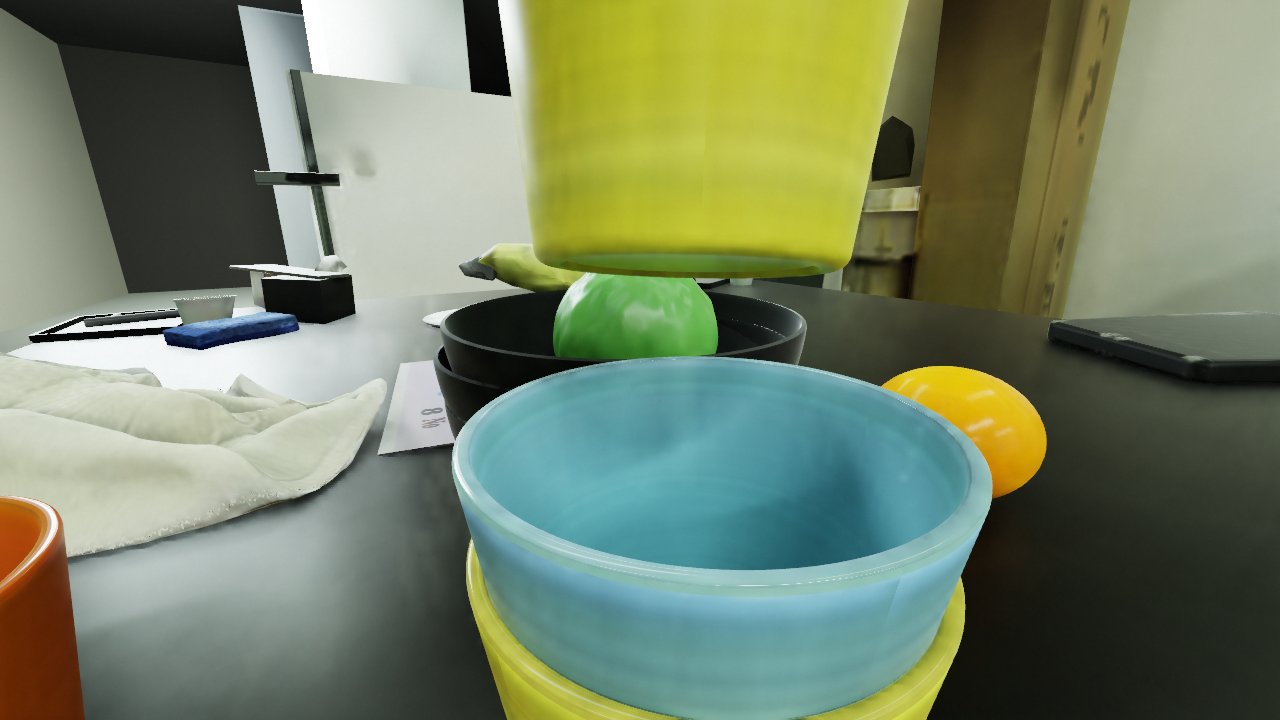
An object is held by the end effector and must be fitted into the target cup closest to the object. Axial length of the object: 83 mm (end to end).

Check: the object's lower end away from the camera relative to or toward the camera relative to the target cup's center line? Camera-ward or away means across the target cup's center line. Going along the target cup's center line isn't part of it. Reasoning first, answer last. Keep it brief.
Leading end at [687, 269], target cup at [703, 418]
Gap along the axis ≈ 22.8 mm
Pushed straight in, it lands at [685, 388]
Its miss has a component of 29.3 px away from the camera
Scale that way ≈ 1.93 px/mm
Offset = 29.3 / 1.93 = 15.2 mm
So: away
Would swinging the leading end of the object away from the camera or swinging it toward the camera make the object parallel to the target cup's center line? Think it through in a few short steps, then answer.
If it were straight, the object would be seen about 85° from end-on
It's seen about 94° from end-on
Its back end leans 94 - 85 = 9° away from the camera, so its leading end points toward the camera
So: away
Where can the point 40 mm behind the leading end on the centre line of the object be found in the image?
[695, 37]
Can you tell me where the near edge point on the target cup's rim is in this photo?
[708, 569]
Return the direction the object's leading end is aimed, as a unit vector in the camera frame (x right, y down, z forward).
[-0.03, 0.99, 0.11]
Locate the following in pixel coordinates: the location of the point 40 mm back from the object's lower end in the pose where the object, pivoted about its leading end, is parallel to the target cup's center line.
[691, 18]
